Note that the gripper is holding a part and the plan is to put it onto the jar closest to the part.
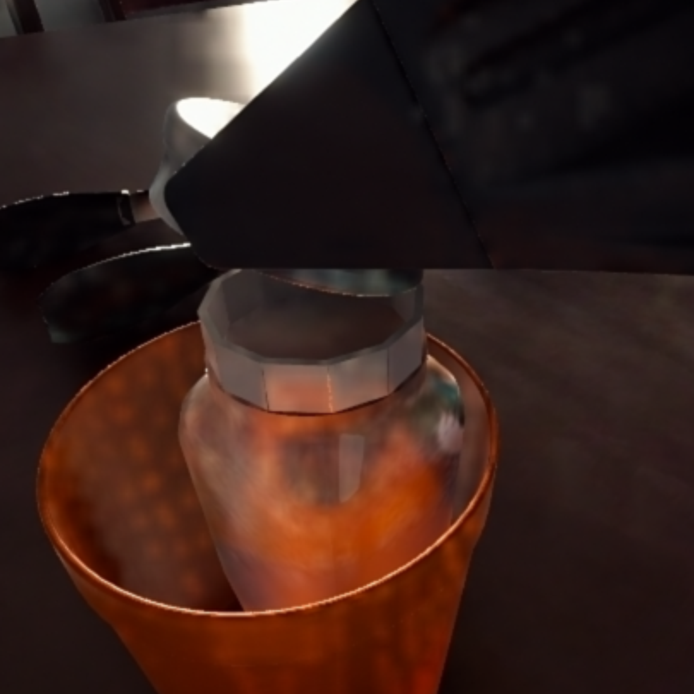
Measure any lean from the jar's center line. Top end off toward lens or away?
away
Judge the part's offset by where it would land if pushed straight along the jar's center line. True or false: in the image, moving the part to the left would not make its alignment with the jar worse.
False
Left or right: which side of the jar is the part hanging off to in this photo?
left
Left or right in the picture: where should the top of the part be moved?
Left
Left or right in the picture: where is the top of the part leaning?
Right
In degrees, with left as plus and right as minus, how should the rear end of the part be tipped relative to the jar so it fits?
+21.0°
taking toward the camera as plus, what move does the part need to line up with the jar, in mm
+3 mm
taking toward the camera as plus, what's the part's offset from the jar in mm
-3 mm
